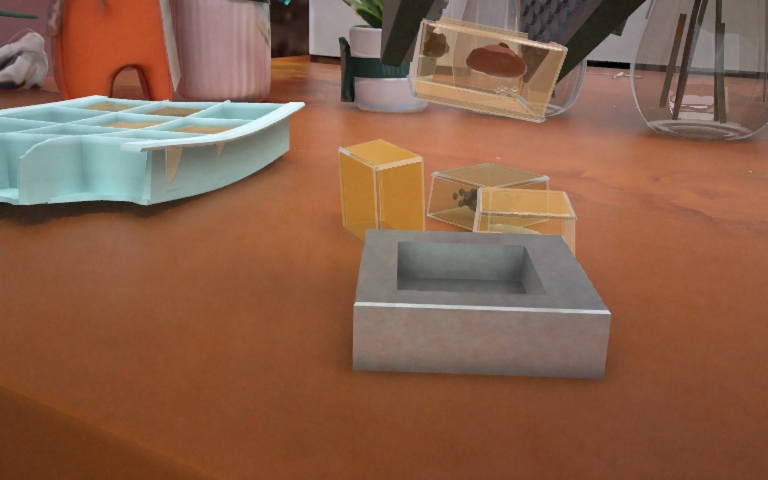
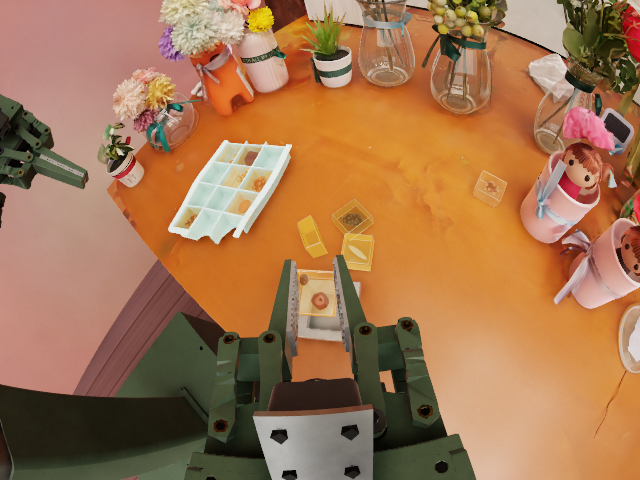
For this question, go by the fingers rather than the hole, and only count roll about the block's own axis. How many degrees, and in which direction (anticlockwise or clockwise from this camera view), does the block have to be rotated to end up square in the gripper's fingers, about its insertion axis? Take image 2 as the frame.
9°, anticlockwise
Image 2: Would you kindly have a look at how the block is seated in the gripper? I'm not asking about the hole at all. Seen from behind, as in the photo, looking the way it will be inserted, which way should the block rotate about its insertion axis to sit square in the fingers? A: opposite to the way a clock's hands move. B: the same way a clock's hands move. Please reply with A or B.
A
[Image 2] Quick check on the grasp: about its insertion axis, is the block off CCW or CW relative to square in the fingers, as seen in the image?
CW
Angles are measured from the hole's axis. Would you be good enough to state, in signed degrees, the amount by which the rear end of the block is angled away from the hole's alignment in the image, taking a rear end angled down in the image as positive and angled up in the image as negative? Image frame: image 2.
+2°
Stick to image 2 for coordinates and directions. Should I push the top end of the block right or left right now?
Left
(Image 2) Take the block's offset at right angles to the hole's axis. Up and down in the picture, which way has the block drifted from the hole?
Up
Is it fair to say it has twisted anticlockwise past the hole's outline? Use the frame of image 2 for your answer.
Yes
